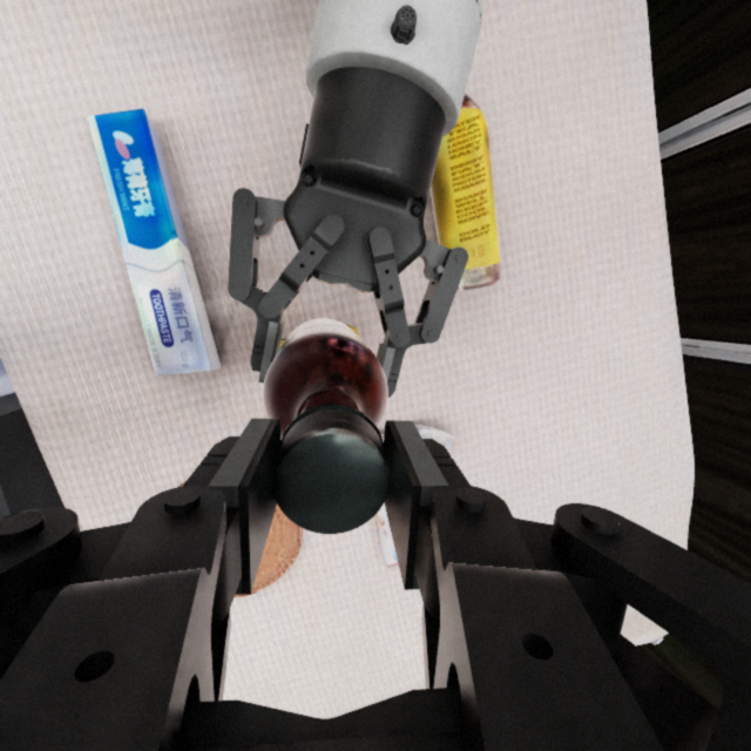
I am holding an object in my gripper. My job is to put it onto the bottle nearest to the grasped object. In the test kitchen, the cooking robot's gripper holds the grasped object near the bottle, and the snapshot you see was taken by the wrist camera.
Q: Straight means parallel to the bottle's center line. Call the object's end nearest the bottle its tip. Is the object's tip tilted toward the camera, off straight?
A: Yes.

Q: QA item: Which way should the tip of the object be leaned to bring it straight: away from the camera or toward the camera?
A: The tip should be leaned 5.7° away from the camera.

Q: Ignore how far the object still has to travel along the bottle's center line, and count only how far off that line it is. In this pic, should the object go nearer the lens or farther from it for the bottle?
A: Farther

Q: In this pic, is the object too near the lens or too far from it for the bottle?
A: Too near

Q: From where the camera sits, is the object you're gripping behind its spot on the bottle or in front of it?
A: In front
